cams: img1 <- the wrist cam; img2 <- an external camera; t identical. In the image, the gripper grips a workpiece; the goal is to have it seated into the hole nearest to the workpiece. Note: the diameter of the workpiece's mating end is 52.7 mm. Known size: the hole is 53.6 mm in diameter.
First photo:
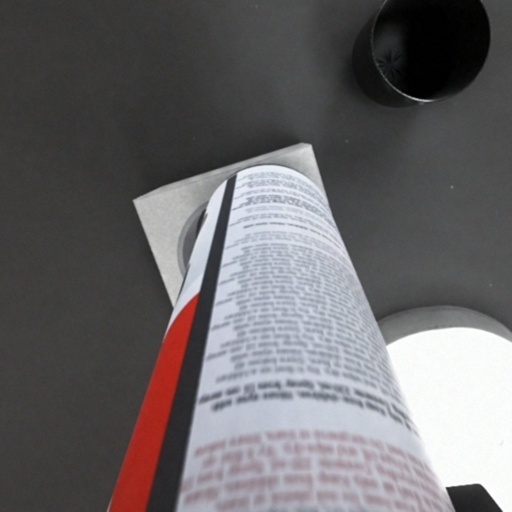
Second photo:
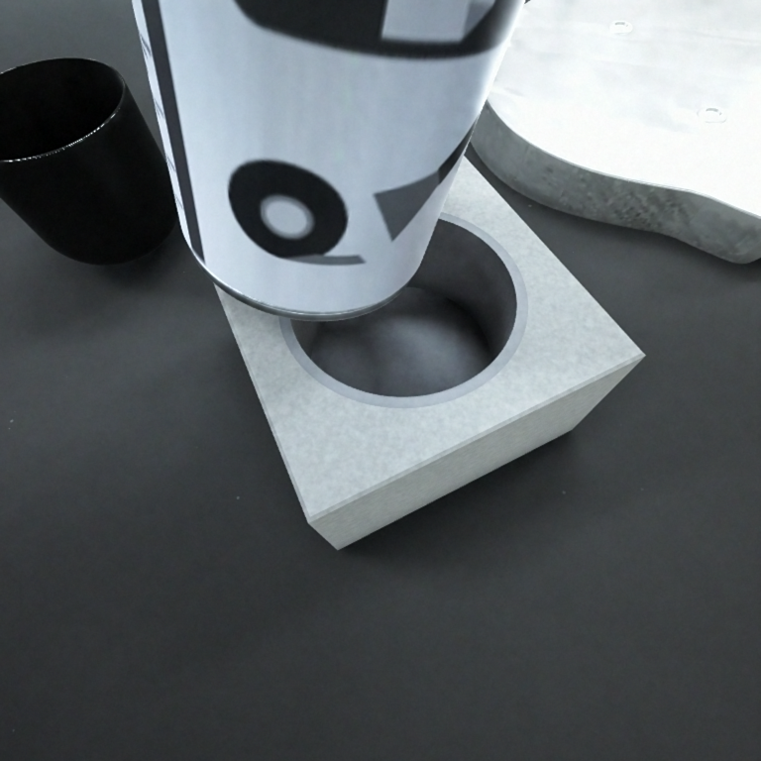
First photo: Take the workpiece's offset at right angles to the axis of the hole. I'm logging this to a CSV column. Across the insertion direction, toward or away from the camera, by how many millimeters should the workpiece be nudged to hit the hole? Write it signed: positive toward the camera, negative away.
-21
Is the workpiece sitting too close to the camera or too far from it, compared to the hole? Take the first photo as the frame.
Too close
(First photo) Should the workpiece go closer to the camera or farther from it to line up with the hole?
Farther
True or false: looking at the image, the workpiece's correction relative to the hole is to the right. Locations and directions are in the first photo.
False
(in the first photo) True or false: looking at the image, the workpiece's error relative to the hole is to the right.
True
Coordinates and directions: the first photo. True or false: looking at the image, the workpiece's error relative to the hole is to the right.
True
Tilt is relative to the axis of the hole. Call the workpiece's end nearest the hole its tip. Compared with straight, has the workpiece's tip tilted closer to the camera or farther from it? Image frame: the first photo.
Closer to the camera.
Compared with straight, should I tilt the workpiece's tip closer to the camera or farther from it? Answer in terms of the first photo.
Farther from the camera.
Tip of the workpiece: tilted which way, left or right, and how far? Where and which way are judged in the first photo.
3° to the left
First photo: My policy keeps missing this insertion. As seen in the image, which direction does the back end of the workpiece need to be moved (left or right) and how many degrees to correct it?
Left, 3 degrees
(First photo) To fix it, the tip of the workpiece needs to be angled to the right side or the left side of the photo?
It needs to be angled to the right side.
